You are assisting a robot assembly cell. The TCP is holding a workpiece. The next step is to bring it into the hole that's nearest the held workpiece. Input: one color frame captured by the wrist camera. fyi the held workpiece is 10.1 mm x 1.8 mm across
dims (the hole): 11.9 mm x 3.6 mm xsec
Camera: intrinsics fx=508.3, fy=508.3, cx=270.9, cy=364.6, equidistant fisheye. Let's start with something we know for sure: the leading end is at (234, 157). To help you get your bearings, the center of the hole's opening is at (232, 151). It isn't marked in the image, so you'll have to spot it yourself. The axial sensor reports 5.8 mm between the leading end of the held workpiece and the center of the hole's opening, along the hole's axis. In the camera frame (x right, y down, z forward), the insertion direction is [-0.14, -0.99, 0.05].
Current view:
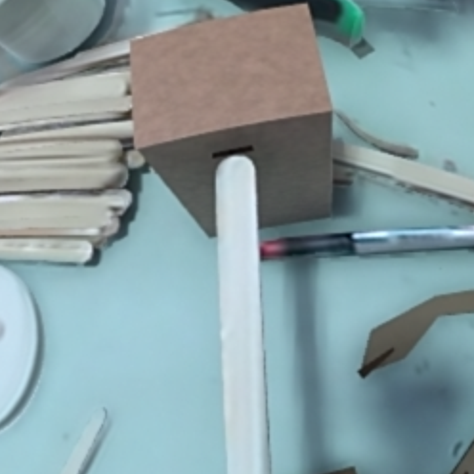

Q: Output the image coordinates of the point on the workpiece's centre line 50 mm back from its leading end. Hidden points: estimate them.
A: (242, 347)

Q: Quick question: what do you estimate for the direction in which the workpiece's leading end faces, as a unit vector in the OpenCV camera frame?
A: [-0.06, -0.99, 0.13]

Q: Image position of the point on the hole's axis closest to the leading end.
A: (234, 170)

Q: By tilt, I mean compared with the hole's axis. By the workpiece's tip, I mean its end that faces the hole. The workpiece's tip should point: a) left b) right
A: a

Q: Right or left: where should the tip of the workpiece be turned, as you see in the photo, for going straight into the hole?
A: left

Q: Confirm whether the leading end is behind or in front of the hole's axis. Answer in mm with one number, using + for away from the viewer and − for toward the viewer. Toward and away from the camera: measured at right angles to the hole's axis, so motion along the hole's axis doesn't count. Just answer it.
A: -7.8

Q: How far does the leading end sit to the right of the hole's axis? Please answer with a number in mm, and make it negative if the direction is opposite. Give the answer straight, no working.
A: 0.5

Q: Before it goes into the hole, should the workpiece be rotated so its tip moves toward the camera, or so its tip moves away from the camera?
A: It should be rotated so its tip moves toward the camera.
